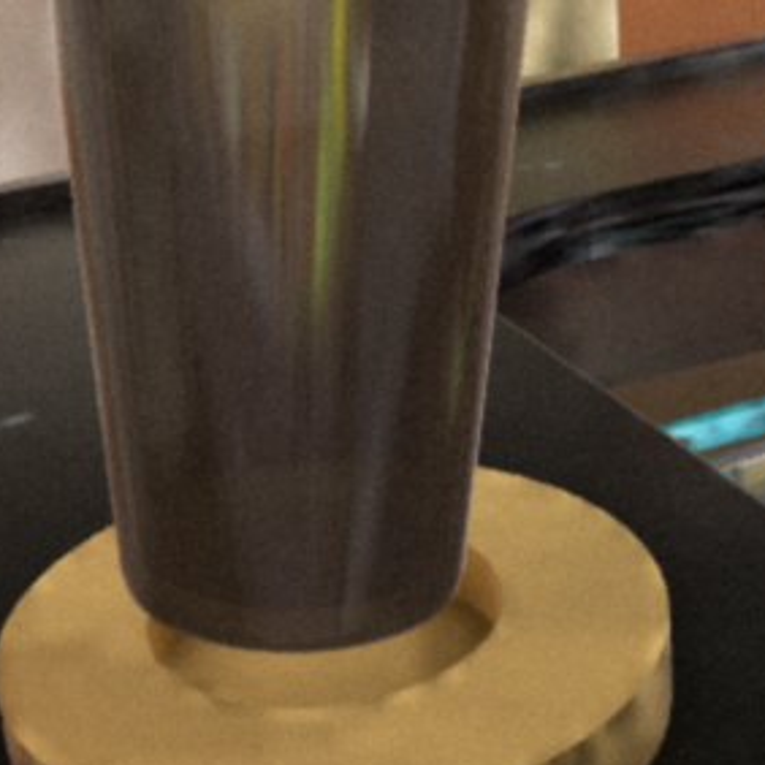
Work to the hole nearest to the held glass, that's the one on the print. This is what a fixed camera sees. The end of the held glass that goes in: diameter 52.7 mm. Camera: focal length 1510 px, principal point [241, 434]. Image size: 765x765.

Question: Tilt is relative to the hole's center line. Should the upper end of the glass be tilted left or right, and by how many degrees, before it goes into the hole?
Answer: Left, 7.0 degrees
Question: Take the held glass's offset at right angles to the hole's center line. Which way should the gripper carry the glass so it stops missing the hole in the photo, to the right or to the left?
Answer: It should carry it to the right.
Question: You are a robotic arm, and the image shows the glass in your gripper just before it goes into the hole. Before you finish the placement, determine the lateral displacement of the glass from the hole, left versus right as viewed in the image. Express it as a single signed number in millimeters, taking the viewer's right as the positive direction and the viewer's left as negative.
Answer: -4.0 mm
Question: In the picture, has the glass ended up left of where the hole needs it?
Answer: Yes
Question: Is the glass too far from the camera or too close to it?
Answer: Too far from the camera, by 3.5 mm.
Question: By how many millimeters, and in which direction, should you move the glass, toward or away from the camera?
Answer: 3.5 mm toward the camera
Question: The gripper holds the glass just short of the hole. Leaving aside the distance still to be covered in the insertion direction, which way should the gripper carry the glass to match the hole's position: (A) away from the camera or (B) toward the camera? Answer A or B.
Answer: B
